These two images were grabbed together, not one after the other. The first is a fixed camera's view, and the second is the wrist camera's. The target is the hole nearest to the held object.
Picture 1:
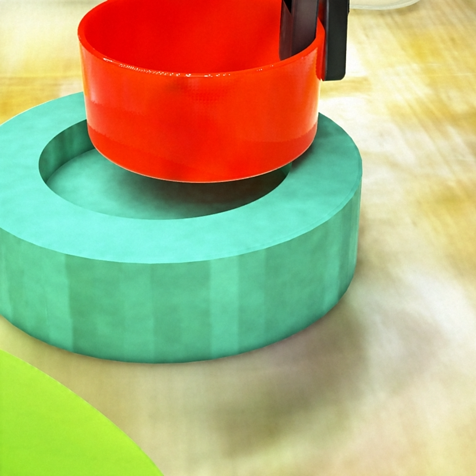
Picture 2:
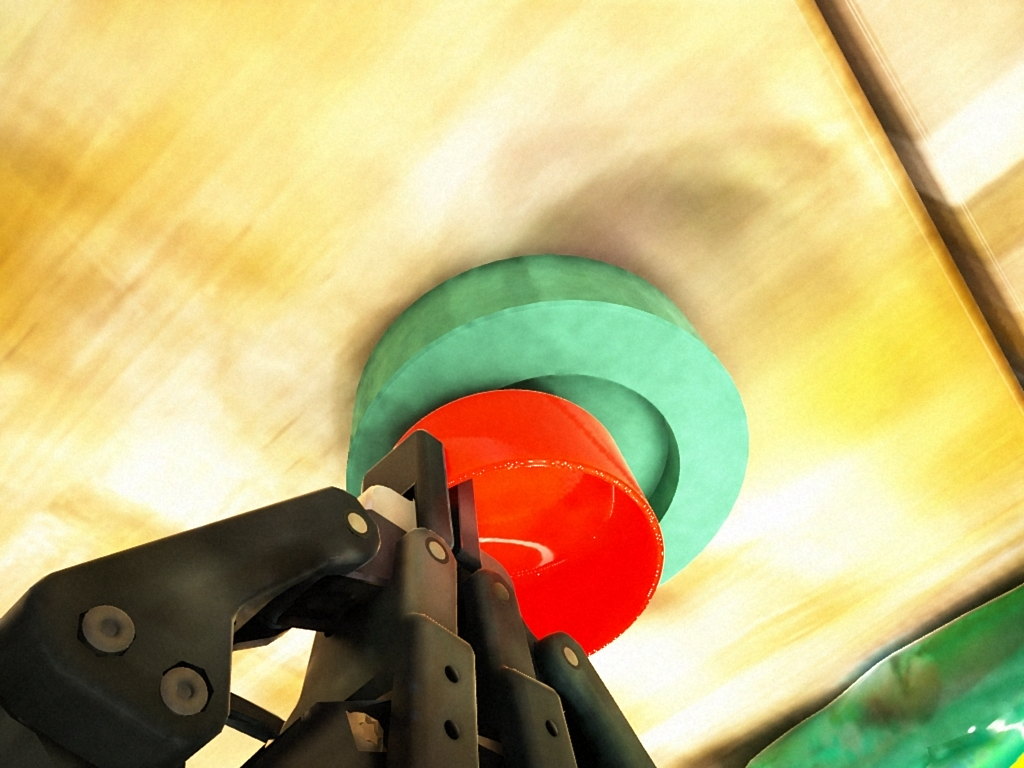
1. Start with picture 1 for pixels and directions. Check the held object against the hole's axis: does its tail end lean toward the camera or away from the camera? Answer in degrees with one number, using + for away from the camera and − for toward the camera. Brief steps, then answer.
If it were straight, the held object would be seen about 65° from end-on
It's seen about 63° from end-on
Its tail end leans 65 - 63 = 2° toward the camera, so its leading end points away from the camera
=> -2
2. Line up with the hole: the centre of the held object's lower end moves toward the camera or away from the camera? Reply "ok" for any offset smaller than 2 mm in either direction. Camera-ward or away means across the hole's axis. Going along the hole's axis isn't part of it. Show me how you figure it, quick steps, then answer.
Picture 1: leading end at (202, 129), hole at (166, 156)
Picture 2: leading end at (502, 493), hole at (553, 487)
Let g be the gap along the axis, d the offset away from picture 1's camera, and s the offset to the right in picture 1
s ≈ 11.6 mm
In picture 1 it looks 8.2 mm out along the axis: 0.89 g + 0.45 d - 0.01 s = 8.2
In picture 2 it looks -14.7 mm across the axis (right is positive): -0.91 d - 0.42 s = -14.7
Solving: g = 3.9 mm, d = 10.8 mm
=> Toward
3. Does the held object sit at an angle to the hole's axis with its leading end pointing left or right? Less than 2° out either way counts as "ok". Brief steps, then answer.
Leading end at (202, 129)
30 mm back along its center line: (201, 39)
If it were straight, that would be at (201, 38)
The difference has a component of 0.1 px left
At about 3.35 px/mm, that's 0.1 / 3.35 = 0.0 mm
Its tail end leans asin(0.0 / 30) = 0° that way
=> ok
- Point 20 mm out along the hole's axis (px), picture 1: (163, 96)
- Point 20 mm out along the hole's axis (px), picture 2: (565, 533)
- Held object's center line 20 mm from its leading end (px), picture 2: (512, 541)
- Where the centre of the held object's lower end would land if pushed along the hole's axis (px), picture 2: (500, 485)
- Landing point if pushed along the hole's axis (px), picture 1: (203, 140)
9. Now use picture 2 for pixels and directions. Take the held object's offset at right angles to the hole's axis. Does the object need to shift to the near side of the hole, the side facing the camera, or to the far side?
far
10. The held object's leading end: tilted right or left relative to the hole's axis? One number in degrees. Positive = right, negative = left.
-1
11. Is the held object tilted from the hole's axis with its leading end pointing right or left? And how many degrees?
Left, 1°
